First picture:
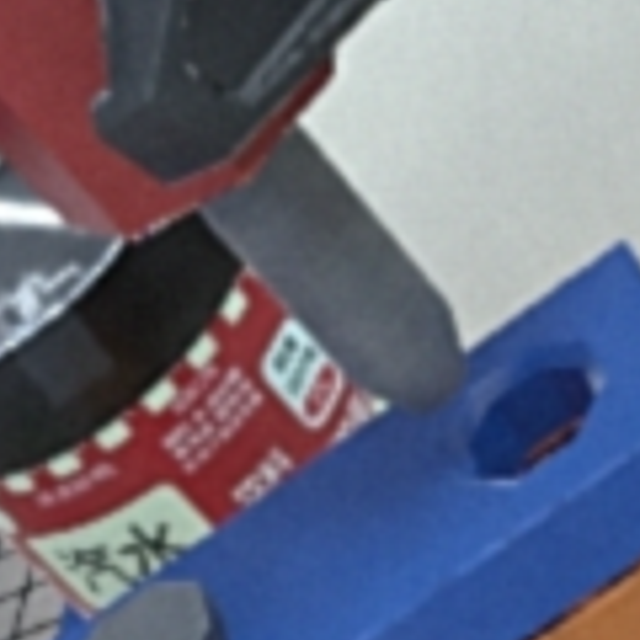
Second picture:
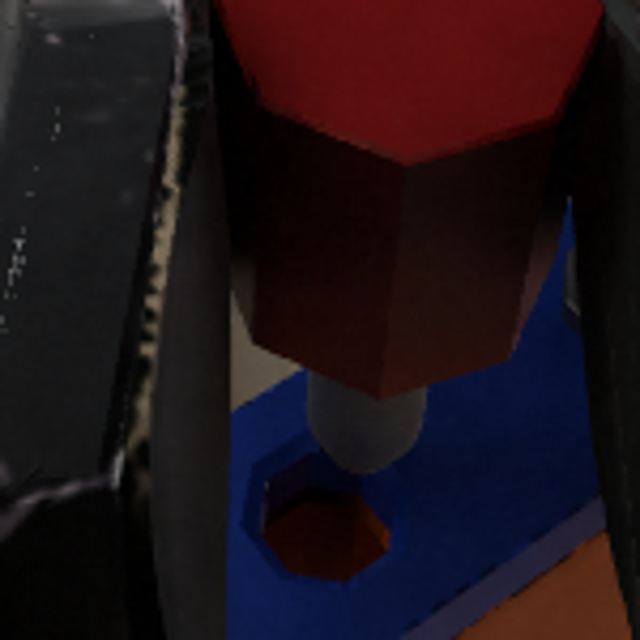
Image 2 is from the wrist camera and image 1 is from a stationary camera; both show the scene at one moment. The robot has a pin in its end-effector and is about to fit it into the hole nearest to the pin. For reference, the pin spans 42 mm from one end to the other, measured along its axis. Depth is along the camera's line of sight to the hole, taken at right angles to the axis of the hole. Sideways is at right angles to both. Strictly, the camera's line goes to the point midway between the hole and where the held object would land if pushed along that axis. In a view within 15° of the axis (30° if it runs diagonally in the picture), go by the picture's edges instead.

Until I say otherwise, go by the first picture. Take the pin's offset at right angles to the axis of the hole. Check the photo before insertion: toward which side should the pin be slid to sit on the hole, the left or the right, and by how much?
The right, 3 mm
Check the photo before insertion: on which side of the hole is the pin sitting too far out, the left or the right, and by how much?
The left, 3 mm
